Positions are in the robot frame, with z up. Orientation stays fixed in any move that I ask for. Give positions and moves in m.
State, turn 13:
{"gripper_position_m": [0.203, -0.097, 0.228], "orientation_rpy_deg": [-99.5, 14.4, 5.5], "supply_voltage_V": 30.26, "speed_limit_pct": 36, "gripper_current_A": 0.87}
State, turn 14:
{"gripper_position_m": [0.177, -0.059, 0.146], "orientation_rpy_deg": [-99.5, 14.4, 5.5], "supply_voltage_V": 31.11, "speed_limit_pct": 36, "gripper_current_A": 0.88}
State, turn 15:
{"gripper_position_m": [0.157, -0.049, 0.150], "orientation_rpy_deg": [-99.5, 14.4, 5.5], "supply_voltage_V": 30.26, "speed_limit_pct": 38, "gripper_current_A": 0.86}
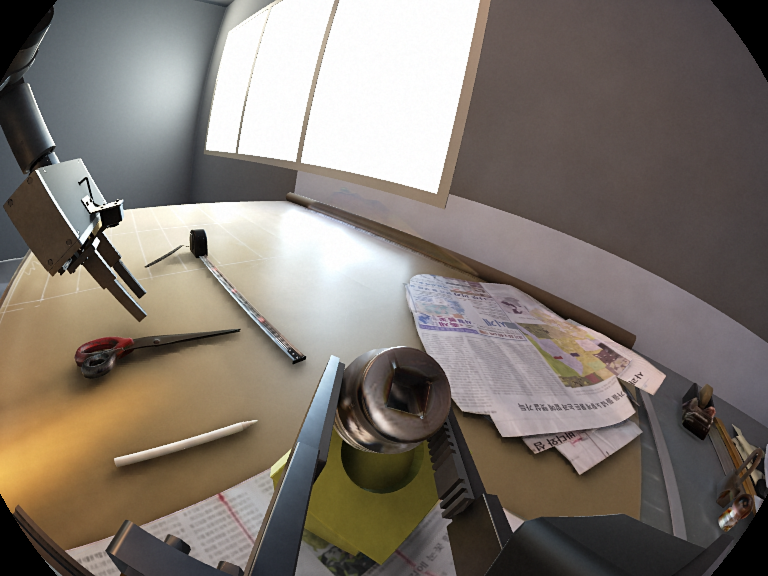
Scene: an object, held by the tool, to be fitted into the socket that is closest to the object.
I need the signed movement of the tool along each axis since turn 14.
[-0.020, 0.010, 0.004]
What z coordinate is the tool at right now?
0.150
